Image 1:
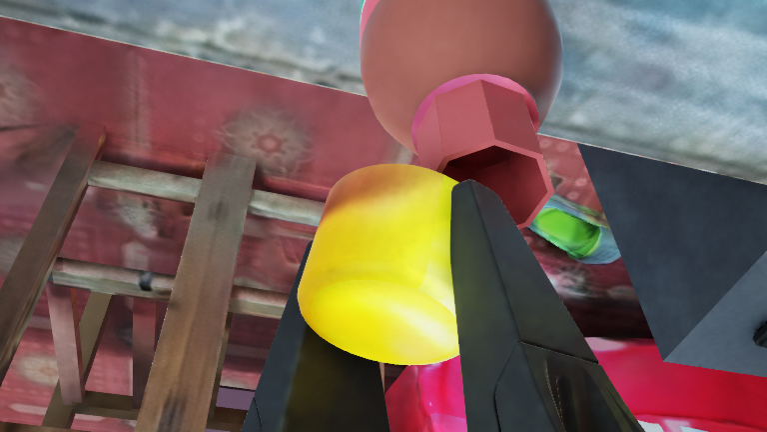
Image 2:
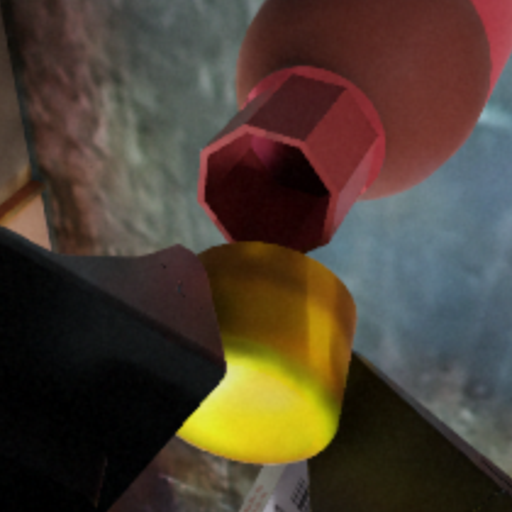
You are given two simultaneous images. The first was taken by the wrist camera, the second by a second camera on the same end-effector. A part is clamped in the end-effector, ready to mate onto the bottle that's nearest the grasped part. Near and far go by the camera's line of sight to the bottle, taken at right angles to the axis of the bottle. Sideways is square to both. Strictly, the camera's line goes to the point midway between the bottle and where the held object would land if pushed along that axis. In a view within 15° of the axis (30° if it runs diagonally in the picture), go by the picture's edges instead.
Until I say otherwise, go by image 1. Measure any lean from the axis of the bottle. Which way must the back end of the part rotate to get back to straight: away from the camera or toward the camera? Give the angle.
Toward the camera, 6°
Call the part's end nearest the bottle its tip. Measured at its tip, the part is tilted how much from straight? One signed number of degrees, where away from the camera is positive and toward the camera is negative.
-6°
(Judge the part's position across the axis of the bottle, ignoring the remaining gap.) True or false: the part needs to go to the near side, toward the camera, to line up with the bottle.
False
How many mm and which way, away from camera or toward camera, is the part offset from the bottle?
3.9 mm toward the camera.
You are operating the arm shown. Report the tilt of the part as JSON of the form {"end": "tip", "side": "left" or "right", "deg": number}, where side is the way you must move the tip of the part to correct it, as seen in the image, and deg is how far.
{"end": "tip", "side": "left", "deg": 13}
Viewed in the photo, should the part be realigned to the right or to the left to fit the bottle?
Right
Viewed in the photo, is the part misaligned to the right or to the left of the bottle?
Left
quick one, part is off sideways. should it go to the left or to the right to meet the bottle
to the right
